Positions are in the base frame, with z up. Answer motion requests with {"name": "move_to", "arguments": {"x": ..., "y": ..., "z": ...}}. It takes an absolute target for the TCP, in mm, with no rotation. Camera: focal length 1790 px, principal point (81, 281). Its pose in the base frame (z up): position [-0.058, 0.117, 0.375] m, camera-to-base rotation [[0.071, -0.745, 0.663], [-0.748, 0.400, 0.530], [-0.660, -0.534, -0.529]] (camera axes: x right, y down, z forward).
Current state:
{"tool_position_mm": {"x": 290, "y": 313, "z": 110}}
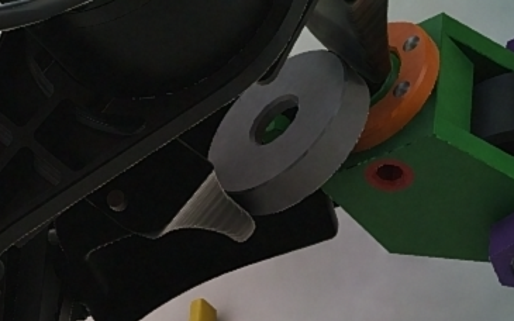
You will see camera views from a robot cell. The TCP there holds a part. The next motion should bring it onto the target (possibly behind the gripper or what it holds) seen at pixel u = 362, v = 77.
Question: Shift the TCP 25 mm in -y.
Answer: {"name": "move_to", "arguments": {"x": 290, "y": 288, "z": 110}}
